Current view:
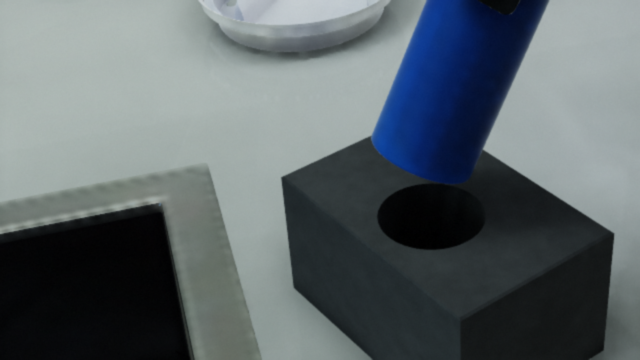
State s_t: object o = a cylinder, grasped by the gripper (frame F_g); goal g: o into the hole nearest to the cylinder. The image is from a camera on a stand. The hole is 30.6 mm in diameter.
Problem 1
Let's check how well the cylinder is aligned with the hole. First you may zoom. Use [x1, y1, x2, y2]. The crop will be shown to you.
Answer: [240, 0, 590, 350]
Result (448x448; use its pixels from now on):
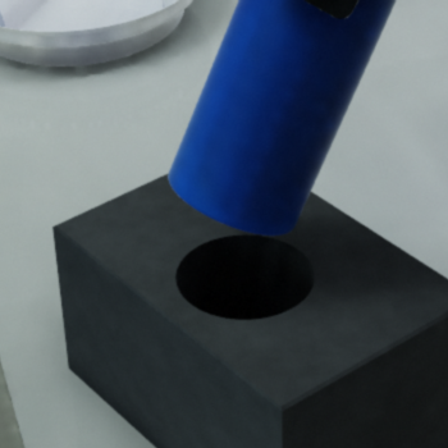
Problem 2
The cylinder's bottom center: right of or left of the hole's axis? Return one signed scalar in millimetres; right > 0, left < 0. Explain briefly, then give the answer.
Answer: Bottom at [231, 200], hole at [244, 275]
Gap along the axis ≈ 17.2 mm
Pushed straight in, it lands at [232, 264]
Its miss has a component of 11.7 px left
Scale that way ≈ 4.52 px/mm
Offset = 11.7 / 4.52 = 2.6 mm
=> -2.6
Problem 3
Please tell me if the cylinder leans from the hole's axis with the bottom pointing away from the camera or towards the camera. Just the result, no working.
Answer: towards
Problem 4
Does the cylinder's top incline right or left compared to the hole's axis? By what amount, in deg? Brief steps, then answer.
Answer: Bottom at [231, 200]
30 mm back along its center line: [284, 77]
If it were straight, that would be at [227, 80]
The difference has a component of 57.5 px right
At about 4.86 px/mm, that's 57.5 / 4.86 = 11.8 mm
Its top leans asin(11.8 / 30) = 23° that way, so its bottom points left
=> right, 23°
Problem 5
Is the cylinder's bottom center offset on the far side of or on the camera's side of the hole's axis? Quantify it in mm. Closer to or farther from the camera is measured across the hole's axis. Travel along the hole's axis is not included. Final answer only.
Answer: far side, 4.4 mm
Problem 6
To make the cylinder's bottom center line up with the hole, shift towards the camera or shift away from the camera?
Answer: towards
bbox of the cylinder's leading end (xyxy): [167, 166, 294, 237]
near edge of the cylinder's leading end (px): [237, 230]
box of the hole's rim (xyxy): [176, 235, 314, 319]
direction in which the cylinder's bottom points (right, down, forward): [-0.34, 0.85, 0.40]
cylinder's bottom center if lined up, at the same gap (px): [243, 212]
